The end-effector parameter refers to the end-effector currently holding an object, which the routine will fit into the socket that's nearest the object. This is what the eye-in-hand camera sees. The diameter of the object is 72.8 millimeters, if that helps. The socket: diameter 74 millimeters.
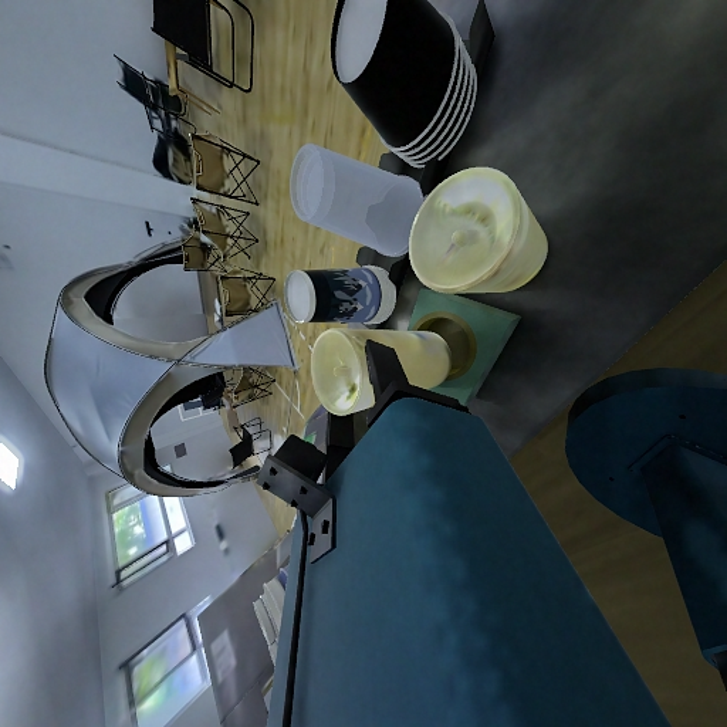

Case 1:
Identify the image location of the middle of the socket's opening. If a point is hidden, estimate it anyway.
(438, 347)

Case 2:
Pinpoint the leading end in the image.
(424, 359)

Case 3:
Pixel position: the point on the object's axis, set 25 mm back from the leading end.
(414, 361)

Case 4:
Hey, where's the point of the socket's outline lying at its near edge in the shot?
(467, 334)

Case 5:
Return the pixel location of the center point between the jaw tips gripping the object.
(357, 381)

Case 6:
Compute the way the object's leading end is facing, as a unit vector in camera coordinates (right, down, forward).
[0.72, -0.08, 0.69]

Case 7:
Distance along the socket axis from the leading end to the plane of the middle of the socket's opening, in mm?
Can't tell exactly at this size: probably 0 to 21 mm. A closer look would settle it.

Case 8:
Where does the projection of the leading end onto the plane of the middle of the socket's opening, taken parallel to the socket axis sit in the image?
(427, 358)

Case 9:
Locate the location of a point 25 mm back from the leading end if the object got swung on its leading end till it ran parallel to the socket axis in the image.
(414, 364)

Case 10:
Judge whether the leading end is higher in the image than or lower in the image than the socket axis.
lower

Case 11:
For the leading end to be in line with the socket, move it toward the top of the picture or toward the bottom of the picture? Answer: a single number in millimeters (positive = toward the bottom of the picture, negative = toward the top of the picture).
-7.9

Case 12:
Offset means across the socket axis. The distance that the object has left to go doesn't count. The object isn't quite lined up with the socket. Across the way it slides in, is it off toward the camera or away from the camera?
away

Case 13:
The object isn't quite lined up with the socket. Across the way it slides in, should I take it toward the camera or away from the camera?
toward

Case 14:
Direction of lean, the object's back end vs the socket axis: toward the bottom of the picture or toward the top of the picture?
up

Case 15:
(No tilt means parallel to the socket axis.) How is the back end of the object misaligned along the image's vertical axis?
Tilted up
